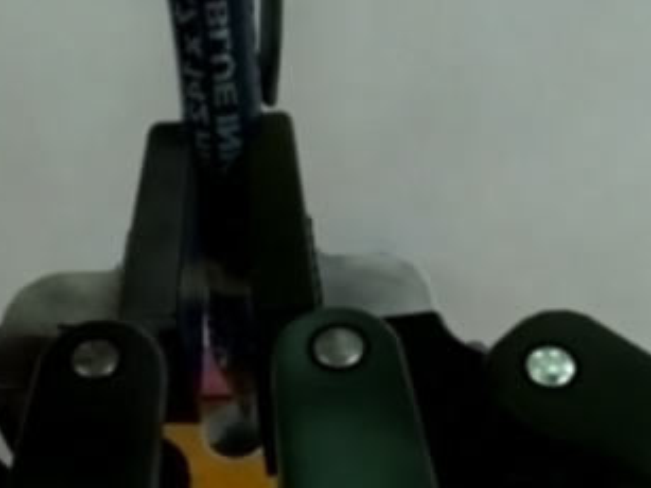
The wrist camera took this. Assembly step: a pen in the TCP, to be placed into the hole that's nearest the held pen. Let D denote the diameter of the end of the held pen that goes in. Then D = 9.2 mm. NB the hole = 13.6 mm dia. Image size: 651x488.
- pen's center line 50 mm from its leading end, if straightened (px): (233, 256)
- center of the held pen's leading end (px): (248, 414)
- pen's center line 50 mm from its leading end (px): (235, 273)
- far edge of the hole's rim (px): (233, 407)
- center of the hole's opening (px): (235, 431)
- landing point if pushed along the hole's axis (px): (250, 424)
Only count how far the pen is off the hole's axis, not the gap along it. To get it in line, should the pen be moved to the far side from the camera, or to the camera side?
To the camera side, 1.5 mm.
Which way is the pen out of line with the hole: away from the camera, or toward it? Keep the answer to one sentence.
It is out of line away from the camera.
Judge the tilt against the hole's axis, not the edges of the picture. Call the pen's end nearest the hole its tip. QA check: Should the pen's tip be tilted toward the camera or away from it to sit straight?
The tip should be tilted 4° toward the camera.
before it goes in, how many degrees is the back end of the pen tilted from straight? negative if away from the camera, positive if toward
+4°
